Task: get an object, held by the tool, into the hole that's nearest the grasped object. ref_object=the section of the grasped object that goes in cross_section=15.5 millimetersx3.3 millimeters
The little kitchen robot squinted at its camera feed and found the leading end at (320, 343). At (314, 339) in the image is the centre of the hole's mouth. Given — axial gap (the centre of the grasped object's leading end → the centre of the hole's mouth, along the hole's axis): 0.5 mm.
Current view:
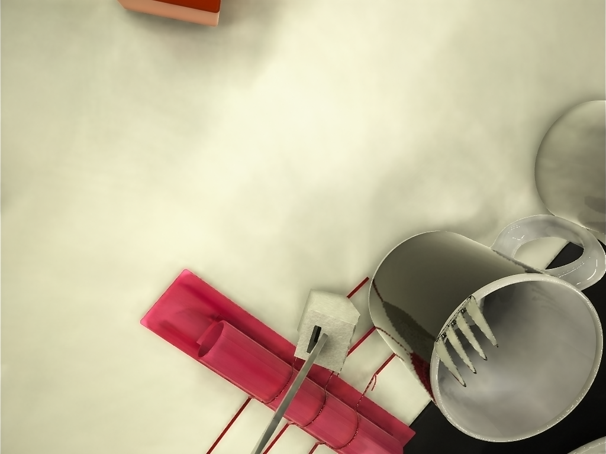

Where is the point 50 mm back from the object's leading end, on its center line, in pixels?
(302, 374)

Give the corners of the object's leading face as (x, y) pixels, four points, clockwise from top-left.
(323, 332), (328, 335), (316, 354), (311, 350)

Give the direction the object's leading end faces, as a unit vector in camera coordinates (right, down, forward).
[0.20, -0.06, 0.98]

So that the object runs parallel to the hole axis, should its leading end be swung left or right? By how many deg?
Right, 1°

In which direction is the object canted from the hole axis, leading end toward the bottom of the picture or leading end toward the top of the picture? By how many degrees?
0°

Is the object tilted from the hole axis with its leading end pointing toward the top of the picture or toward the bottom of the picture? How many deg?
0°

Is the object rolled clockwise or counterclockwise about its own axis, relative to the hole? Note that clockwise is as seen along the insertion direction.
Clockwise

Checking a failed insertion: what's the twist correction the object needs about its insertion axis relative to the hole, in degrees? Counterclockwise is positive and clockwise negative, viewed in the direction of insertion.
15°

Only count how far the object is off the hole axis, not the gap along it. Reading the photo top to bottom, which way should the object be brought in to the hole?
Toward the top

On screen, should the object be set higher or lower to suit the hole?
higher
